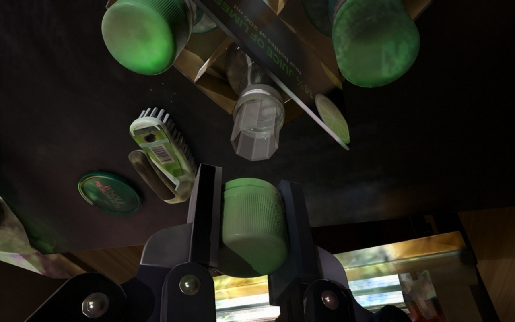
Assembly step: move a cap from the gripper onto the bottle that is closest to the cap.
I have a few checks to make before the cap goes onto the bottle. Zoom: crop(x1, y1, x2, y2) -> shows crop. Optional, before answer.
crop(140, 130, 330, 320)
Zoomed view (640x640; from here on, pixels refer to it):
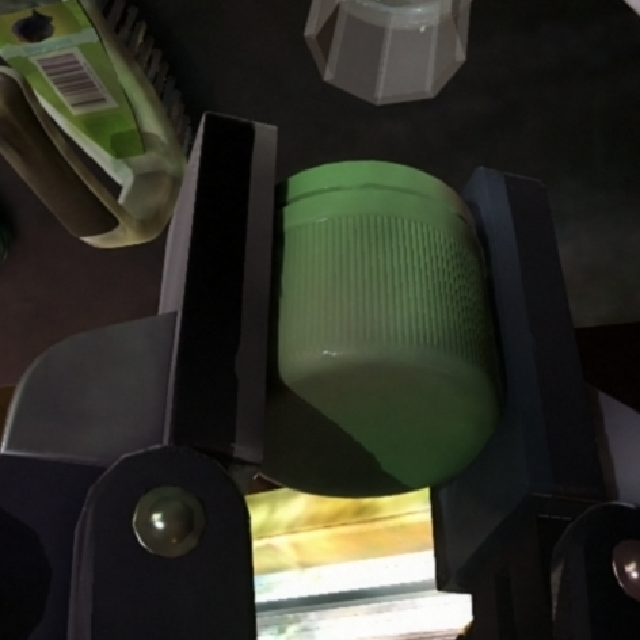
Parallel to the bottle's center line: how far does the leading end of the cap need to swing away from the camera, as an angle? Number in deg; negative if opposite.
-3
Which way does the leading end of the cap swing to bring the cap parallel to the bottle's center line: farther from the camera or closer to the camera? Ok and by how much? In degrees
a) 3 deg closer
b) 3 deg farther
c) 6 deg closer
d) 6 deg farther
a
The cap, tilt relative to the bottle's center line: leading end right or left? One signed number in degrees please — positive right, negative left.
-9
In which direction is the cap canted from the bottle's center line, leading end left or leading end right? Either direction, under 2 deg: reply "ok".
left
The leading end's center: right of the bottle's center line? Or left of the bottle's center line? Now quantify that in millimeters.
1 mm right
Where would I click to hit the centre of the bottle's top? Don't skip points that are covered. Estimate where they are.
(384,47)
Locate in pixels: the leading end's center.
(358,242)
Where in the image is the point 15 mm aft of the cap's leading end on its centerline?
(364,362)
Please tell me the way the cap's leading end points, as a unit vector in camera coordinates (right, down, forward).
[-0.06, -0.67, 0.74]
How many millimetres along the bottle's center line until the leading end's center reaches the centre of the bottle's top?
31 mm
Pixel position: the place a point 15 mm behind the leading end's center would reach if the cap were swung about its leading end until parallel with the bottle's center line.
(338,364)
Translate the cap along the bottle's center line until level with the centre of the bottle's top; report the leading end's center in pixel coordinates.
(389,48)
